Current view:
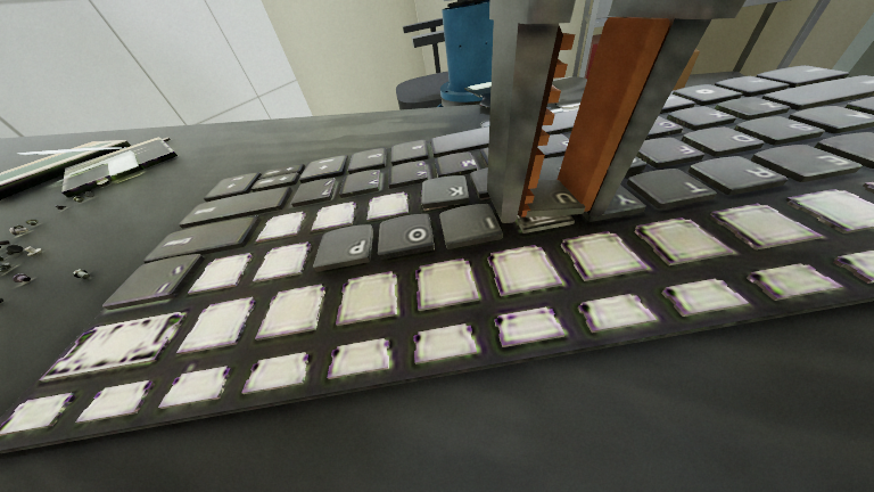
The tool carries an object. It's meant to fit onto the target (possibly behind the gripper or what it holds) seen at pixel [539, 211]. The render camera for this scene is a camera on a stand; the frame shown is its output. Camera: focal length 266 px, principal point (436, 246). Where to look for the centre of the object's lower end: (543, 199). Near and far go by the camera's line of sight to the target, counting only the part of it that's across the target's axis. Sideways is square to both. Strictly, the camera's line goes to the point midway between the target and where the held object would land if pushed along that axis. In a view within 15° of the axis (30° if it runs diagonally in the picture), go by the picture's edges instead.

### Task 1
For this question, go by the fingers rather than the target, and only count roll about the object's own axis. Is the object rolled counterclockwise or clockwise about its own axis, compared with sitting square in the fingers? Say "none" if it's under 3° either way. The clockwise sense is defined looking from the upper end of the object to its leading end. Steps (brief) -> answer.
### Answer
Across its leading end, its midline runs from (515, 201) to (570, 198)
Square in the fingers, that would run from (516, 201) to (570, 197)
So it's rolled about 1° clockwise
Answer: none
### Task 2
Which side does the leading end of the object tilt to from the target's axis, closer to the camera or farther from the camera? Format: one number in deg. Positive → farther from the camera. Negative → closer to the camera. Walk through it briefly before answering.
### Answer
If it were straight, the object would be seen about 55° from end-on
It's seen about 60° from end-on
Its upper end leans 60 - 55 = 5° farther from the camera, so its leading end points closer to the camera
Answer: -5
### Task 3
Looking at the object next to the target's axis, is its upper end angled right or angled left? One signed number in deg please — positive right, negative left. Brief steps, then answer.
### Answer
Leading end at (543, 199)
10 mm back along its center line: (553, 165)
If it were straight, that would be at (548, 166)
The difference has a component of 4.5 px right
At about 4.31 px/mm, that's 4.5 / 4.31 = 1.0 mm
Its upper end leans asin(1.0 / 10) = 6° that way, so its leading end points left
Answer: 6
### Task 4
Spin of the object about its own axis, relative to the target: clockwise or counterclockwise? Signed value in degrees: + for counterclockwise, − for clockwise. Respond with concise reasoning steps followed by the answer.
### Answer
Across its leading end, its midline runs from (515, 201) to (570, 198)
Matched to the target, that would run from (516, 202) to (570, 197)
So it's rolled about 2° clockwise
Answer: -2
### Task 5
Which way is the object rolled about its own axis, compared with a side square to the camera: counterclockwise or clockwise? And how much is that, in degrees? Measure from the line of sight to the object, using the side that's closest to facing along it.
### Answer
28° counterclockwise
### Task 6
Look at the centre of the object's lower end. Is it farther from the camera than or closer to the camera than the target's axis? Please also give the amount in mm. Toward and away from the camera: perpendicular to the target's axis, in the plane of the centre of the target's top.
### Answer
0.2 mm farther
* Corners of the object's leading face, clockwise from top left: (508, 187), (559, 184), (584, 213), (524, 217)
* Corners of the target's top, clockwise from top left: (508, 202), (553, 193), (575, 220), (523, 230)
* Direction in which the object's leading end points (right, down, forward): [0.02, 0.75, 0.66]
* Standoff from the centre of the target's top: 3.7 mm
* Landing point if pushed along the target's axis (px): (541, 210)
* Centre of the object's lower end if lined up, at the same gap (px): (540, 200)
